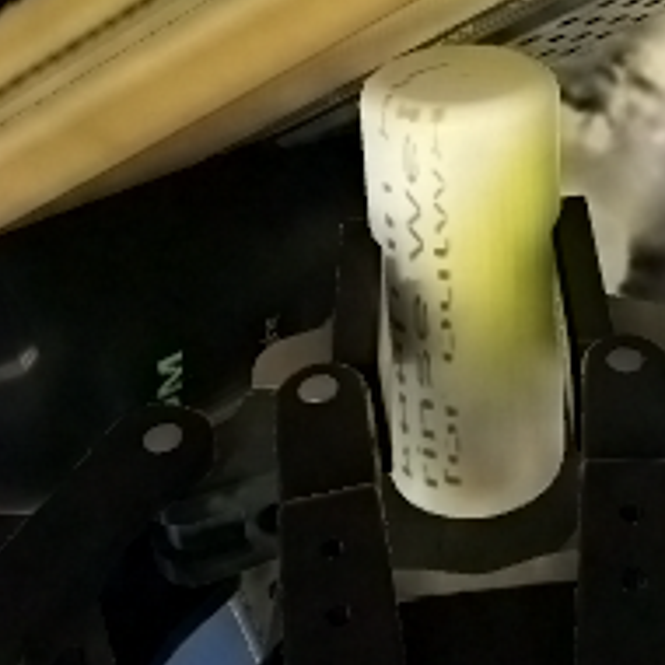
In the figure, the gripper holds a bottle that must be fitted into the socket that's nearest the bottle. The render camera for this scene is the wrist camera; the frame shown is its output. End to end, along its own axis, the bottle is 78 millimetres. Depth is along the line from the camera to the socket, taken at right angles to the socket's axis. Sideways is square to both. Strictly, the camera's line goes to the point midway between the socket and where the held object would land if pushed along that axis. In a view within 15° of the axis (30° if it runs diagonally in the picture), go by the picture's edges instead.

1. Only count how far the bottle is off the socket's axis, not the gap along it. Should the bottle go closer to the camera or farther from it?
Farther
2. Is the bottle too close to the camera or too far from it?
Too close
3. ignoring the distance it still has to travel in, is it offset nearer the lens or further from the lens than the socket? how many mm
nearer the lens, 2 mm
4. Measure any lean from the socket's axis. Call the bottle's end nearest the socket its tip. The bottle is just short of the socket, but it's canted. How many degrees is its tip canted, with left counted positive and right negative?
+21°
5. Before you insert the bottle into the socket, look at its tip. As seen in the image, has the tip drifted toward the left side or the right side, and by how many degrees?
The left side, 21 degrees
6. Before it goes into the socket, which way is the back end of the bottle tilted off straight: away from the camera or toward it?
The back end is tilted 13° toward the camera.
